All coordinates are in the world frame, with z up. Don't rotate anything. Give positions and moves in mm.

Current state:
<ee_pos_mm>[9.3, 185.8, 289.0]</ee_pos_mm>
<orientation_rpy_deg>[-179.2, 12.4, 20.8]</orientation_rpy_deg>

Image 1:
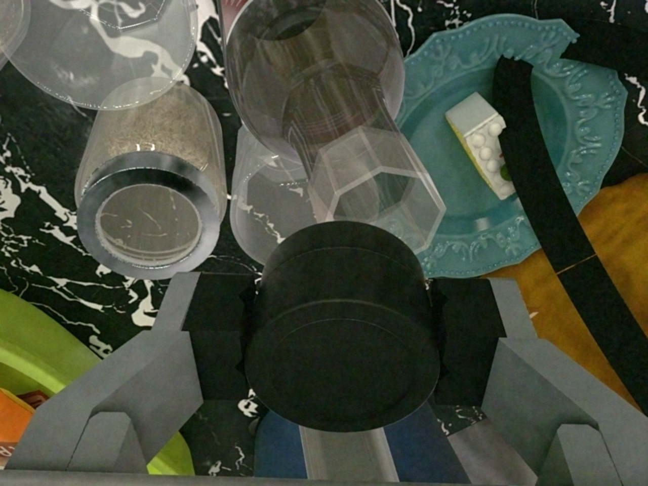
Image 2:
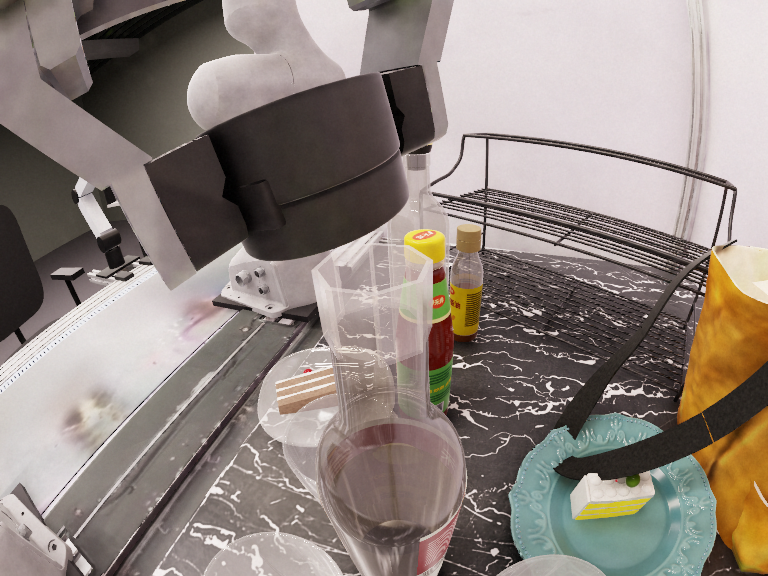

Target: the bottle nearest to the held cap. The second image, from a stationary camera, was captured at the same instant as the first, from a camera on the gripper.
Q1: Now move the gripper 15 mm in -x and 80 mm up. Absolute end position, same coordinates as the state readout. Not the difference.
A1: [-5.7, 185.8, 369.0]
